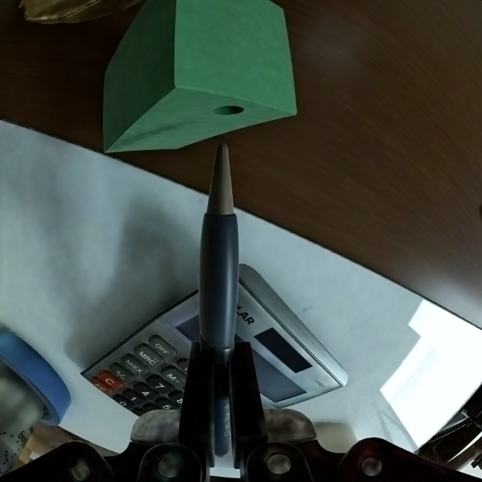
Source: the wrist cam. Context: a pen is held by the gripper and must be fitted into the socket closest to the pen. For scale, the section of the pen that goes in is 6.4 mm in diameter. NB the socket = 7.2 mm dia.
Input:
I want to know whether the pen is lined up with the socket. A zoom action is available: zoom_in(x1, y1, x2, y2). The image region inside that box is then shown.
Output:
zoom_in(130, 40, 360, 270)
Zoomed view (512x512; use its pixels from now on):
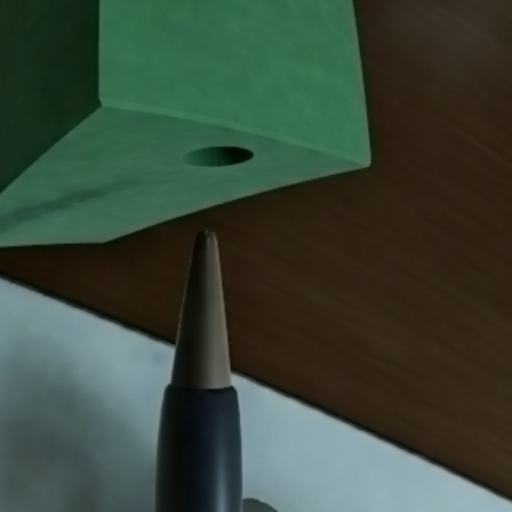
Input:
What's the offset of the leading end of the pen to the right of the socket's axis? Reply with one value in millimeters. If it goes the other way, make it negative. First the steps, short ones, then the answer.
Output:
Leading end at x=206, y=229, socket at x=217, y=157
Gap along the axis ≈ 7.3 mm
Pushed straight in, it lands at x=202, y=164
Its miss has a component of 15.5 px left
Scale that way ≈ 9.7 px/mm
Offset = 15.5 / 9.7 = 1.6 mm
Final answer: -1.6
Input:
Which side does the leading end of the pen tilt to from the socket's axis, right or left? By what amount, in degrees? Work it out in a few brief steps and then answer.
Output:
Leading end at x=206, y=229
20 mm back along its center line: x=197, y=415
If it were straight, that would be at x=218, y=415
The difference has a component of 21.2 px left
At about 9.19 px/mm, that's 21.2 / 9.19 = 2.3 mm
Its rear end leans asin(2.3 / 20) = 7° that way, so its leading end points right
Final answer: Right, 7 deg
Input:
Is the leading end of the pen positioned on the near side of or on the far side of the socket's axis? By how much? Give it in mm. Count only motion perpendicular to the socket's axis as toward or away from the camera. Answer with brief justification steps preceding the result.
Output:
Leading end at x=206, y=229, socket at x=217, y=157
Gap along the axis ≈ 7.3 mm
Pushed straight in, it lands at x=202, y=164
Its miss has a component of 6.6 px to the far side
Scale that way ≈ 2.61 px/mm
Offset = 6.6 / 2.61 = 2.5 mm
Final answer: Far side, 2.5 mm
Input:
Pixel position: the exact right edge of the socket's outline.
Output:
x=253, y=155
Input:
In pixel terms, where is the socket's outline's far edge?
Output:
x=217, y=166
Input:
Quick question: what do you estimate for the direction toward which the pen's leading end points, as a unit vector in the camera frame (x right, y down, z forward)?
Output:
[0.06, -0.96, -0.26]
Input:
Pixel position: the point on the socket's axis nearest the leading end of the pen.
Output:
x=221, y=225
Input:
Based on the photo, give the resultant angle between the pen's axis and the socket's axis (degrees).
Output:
7 deg
